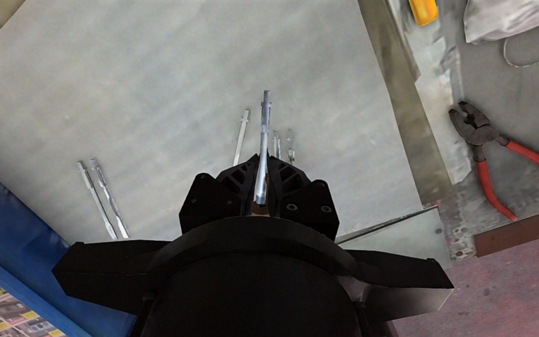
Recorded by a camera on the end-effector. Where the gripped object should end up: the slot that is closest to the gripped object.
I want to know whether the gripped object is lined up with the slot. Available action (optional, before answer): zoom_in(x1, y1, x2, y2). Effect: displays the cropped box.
zoom_in(220, 150, 320, 250)
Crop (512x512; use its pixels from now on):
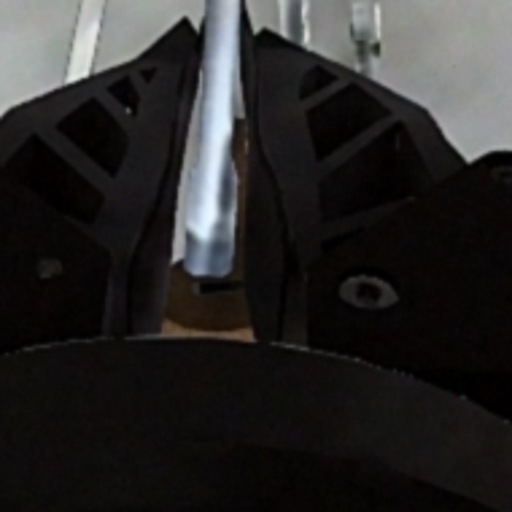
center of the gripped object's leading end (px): (207, 274)
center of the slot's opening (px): (226, 286)
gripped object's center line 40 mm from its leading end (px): (219, 62)
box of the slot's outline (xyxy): [197, 279, 255, 293]
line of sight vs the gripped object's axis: 50.4 degrees
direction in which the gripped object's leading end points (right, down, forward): [-0.06, 0.85, 0.53]
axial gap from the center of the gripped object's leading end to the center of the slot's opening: 2.7 mm
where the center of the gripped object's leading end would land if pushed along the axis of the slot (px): (209, 288)

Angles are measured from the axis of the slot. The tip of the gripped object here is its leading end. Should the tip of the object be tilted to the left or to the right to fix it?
The tip should be tilted to the right.

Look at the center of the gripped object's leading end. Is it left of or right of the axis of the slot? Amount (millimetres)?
left, 2.8 mm

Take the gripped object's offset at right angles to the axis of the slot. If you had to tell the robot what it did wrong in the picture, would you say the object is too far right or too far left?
I'd say it's too far left.

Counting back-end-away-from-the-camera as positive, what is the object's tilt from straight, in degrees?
-6.1 degrees

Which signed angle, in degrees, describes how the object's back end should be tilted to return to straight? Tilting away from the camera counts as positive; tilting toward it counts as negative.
+6.1°

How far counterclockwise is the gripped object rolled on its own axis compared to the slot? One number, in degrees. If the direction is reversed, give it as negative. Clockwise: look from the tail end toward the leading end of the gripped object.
0.2
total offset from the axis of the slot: 2.8 mm
